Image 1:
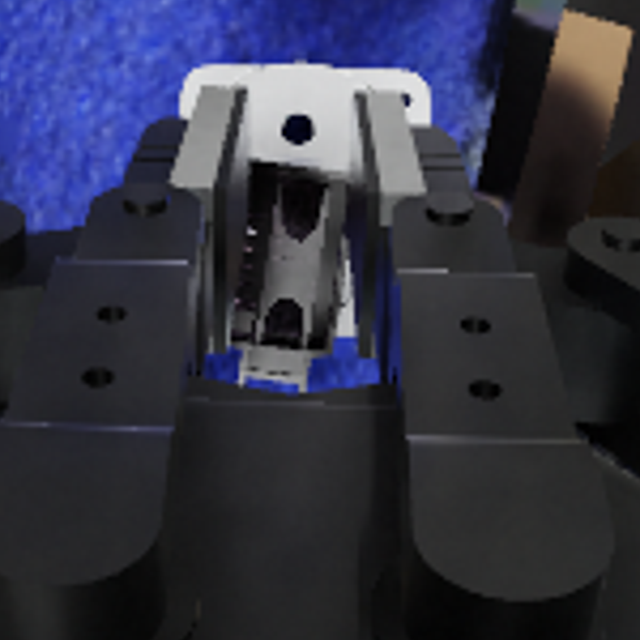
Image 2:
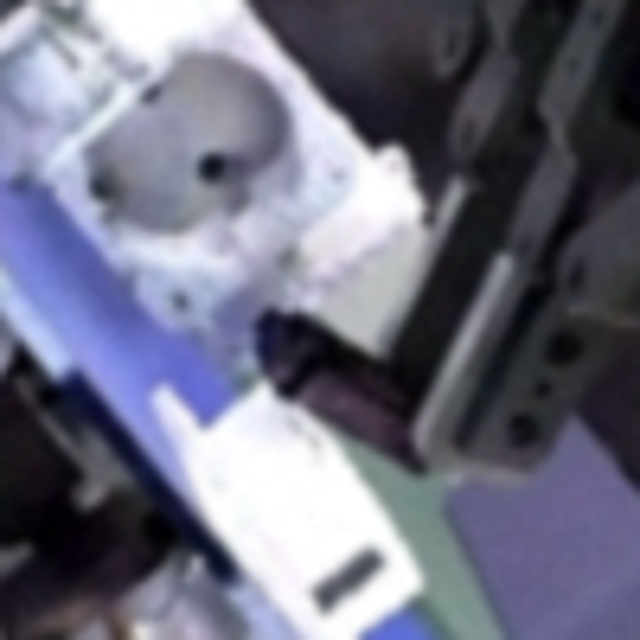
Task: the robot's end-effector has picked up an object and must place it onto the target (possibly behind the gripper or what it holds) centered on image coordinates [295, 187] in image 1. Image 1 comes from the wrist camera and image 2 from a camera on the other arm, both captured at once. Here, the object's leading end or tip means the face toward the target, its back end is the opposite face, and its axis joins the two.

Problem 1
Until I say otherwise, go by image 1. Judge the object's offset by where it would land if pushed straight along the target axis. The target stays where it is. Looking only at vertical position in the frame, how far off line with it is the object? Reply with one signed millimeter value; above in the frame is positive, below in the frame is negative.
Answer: -13 mm
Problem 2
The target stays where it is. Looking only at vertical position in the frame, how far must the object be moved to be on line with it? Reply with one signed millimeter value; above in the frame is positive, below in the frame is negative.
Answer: +13 mm
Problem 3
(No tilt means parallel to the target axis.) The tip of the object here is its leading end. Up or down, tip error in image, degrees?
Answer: Up 19°
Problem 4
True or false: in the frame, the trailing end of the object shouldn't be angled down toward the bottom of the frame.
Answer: True
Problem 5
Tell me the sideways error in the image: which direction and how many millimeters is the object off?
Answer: Left, 1 mm
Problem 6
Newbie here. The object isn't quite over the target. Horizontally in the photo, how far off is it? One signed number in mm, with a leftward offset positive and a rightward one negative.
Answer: +1 mm
